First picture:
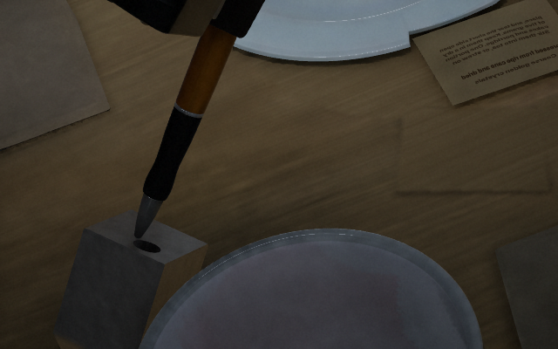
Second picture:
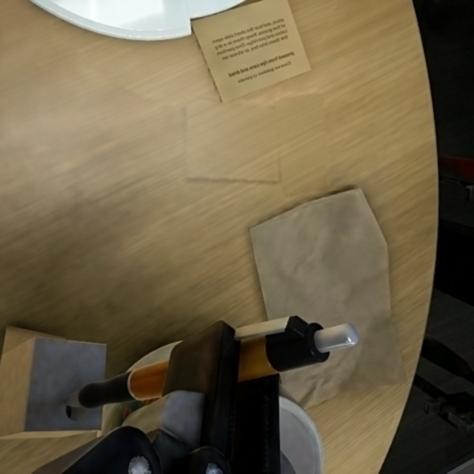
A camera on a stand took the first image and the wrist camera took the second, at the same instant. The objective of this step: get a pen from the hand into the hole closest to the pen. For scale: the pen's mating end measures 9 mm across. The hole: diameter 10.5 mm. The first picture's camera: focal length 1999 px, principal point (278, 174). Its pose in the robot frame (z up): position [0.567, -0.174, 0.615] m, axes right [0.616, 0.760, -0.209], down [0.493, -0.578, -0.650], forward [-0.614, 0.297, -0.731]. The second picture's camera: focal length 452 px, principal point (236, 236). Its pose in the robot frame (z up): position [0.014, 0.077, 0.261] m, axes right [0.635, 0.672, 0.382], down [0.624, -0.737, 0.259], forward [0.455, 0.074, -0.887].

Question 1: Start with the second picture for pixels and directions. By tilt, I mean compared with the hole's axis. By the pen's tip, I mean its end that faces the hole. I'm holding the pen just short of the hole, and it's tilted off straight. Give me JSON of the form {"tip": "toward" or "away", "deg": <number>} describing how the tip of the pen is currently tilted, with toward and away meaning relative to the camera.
{"tip": "toward", "deg": 5}
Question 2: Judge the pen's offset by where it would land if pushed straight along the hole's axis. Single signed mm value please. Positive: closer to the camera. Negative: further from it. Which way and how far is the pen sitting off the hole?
4.8
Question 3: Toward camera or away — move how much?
4.8 mm away from the camera.
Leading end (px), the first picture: (137, 237)
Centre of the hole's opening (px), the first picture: (146, 246)
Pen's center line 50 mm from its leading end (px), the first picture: (186, 115)
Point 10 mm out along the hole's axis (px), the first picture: (154, 221)
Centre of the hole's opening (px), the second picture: (77, 408)
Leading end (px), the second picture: (66, 401)
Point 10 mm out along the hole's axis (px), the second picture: (88, 405)
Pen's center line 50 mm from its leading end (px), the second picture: (136, 385)
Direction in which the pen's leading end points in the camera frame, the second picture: [-0.74, 0.34, 0.59]
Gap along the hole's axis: 0.7 mm
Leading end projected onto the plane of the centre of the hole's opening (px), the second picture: (65, 401)
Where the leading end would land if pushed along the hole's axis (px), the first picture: (136, 238)
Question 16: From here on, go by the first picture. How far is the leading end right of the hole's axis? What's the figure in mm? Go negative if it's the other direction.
-4.3
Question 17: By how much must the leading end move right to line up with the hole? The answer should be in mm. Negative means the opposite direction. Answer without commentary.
4.3
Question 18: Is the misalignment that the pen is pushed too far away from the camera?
Yes
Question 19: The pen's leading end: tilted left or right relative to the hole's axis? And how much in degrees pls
Left, 5 degrees
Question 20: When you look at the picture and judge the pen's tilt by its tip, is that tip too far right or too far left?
The tip is too far left.
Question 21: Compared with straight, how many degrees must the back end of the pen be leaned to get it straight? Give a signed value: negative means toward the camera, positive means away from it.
+2°
